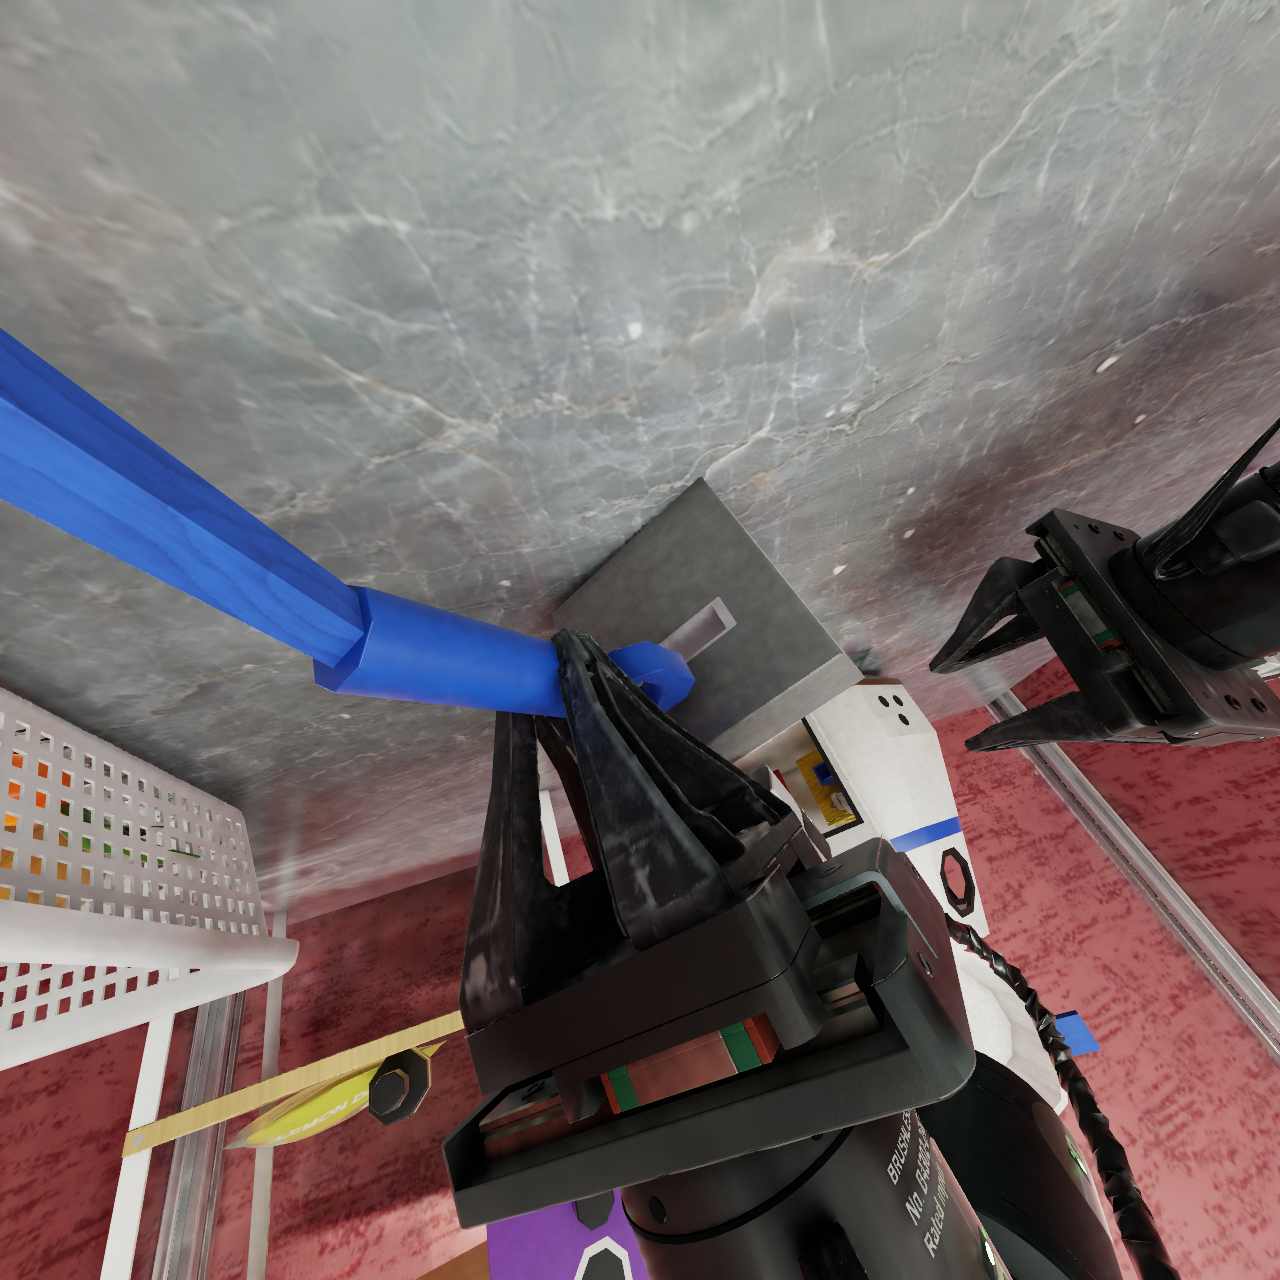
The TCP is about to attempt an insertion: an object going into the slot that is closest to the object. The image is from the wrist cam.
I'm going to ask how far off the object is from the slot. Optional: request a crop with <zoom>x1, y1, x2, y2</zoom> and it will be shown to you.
<zoom>120, 350, 790, 1020</zoom>
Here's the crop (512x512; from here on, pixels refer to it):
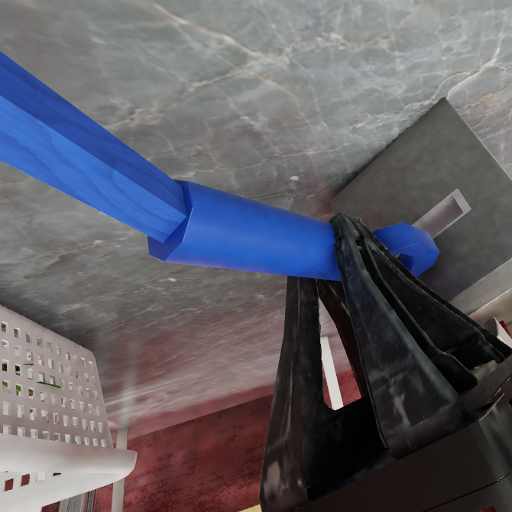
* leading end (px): (410, 267)
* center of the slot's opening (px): (426, 228)
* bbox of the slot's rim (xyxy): [393, 194, 463, 260]
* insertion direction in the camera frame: [0.58, 0.30, 0.76]
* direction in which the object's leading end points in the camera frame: [0.53, 0.21, 0.82]
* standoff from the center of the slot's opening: 0.0055 m
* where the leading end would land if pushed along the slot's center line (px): (416, 270)
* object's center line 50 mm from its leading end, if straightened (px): (343, 243)
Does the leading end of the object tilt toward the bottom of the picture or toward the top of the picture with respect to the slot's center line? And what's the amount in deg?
up, 4 degrees
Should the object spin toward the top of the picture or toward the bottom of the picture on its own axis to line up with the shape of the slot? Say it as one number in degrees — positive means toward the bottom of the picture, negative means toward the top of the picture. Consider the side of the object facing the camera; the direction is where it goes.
-1
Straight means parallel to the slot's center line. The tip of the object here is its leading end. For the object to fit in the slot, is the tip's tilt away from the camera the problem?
Yes
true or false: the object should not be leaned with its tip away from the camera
true
